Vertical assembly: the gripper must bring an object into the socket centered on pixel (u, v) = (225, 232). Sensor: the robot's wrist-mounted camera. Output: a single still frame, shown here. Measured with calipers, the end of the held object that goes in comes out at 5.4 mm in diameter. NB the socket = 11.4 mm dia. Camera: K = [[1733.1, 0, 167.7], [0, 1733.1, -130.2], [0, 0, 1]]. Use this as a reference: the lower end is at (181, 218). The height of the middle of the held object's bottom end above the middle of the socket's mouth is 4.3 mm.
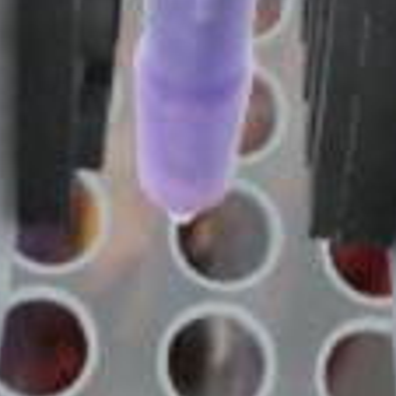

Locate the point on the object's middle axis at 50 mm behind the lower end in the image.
(196, 34)
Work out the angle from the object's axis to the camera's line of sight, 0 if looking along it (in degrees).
19.2 degrees
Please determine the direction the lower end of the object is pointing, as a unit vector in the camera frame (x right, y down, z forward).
[-0.02, 0.51, 0.86]
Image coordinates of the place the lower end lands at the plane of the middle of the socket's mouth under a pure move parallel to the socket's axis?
(178, 225)
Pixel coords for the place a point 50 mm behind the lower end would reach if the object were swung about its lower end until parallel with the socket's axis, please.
(240, 101)
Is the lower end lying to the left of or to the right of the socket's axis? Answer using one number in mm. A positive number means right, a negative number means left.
-5.6
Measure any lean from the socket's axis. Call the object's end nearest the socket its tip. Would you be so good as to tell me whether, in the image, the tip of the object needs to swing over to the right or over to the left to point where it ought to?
It needs to swing 4.4° over to the left.
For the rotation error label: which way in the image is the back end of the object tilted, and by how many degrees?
Left, 4.4°
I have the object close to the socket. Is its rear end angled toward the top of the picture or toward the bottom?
Top
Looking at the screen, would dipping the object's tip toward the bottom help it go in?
No
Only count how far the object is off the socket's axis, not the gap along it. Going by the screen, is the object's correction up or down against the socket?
The correction is down on the screen.
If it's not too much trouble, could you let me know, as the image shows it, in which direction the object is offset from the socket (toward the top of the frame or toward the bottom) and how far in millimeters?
Toward the top of the frame, 0.7 mm
